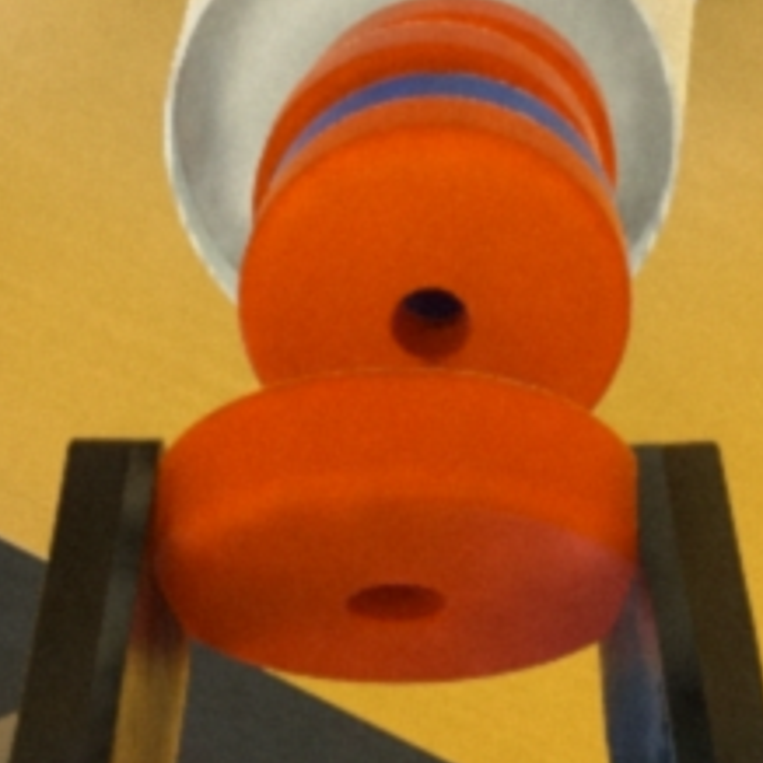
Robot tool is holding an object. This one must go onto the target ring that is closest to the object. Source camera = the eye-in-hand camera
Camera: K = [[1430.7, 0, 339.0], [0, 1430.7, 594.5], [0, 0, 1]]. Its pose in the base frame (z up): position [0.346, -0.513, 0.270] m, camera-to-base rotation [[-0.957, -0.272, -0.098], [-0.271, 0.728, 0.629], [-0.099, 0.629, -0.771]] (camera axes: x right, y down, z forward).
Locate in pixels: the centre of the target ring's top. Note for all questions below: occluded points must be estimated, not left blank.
[430, 325]
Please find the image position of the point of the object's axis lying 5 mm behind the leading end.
[397, 547]
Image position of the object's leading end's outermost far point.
[376, 585]
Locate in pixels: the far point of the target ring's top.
[412, 487]
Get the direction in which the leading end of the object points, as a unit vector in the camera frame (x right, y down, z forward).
[0.02, -0.92, 0.40]
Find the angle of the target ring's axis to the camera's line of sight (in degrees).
29°
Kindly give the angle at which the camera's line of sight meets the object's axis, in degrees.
62°
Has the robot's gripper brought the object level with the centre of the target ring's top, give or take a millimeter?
no
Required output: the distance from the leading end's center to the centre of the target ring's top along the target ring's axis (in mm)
29.8 mm
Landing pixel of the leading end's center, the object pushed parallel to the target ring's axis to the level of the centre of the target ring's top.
[418, 306]
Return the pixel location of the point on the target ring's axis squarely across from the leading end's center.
[411, 510]
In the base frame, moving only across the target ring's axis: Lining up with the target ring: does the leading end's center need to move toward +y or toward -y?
+y
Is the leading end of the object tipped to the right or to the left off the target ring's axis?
left
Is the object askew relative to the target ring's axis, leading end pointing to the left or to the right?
left
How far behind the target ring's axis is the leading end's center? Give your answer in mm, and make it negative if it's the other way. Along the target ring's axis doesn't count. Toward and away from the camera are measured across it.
-1.9
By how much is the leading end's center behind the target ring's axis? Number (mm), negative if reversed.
-1.9
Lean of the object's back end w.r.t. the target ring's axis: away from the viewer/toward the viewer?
away
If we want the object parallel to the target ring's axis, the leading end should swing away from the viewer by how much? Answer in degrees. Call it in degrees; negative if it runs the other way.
27
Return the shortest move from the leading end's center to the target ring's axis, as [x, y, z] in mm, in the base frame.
[-1.7, 1.5, 0.0]
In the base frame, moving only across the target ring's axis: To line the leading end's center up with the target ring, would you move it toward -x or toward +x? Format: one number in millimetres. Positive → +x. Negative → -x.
-1.7
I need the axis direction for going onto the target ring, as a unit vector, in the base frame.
[0.00, 0.00, -1.00]
